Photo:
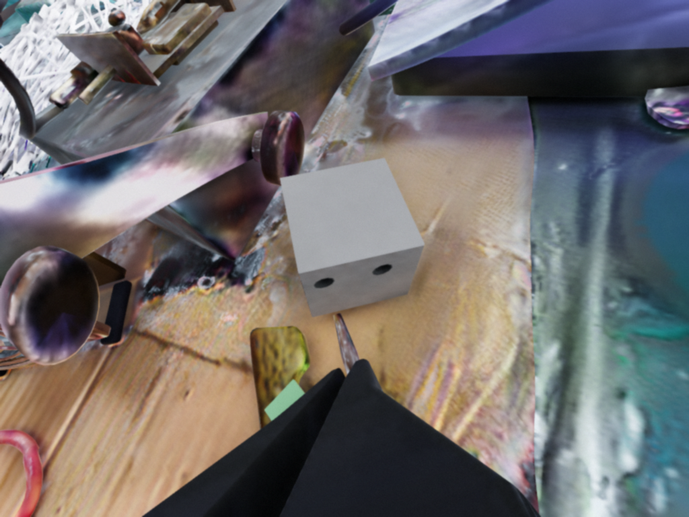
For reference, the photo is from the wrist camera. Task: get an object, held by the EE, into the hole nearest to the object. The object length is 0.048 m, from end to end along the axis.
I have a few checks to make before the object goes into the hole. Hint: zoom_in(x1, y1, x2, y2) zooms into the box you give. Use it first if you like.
zoom_in(240, 230, 400, 390)
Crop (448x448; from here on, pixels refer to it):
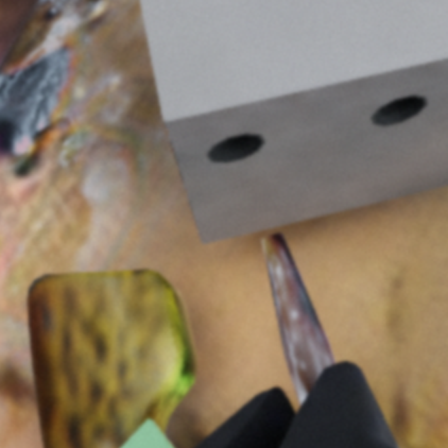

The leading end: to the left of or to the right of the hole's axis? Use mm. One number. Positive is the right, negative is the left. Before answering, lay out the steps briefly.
Leading end at (271, 235), hole at (236, 148)
Gap along the axis ≈ 13.9 mm
Pushed straight in, it lands at (247, 138)
Its miss has a component of 13.5 px to the right
Scale that way ≈ 7.65 px/mm
Offset = 13.5 / 7.65 = 1.8 mm
So: 1.8

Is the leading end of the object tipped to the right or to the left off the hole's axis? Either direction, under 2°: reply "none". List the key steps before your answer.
Leading end at (271, 235)
10 mm back along its center line: (295, 314)
If it were straight, that would be at (291, 314)
The difference has a component of 4.4 px to the right
At about 8.61 px/mm, that's 4.4 / 8.61 = 0.5 mm
Its back end leans asin(0.5 / 10) = 3° that way, so its leading end points to the left
So: Left

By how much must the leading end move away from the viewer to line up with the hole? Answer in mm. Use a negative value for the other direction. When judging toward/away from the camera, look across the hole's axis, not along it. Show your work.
Leading end at (271, 235), hole at (236, 148)
Gap along the axis ≈ 13.9 mm
Pushed straight in, it lands at (247, 138)
Its miss has a component of 7.2 px toward the viewer
Scale that way ≈ 3.57 px/mm
Offset = 7.2 / 3.57 = 2.0 mm
So: 2.0
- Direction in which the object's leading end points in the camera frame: [-0.29, -0.83, 0.47]
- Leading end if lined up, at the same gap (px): (259, 245)
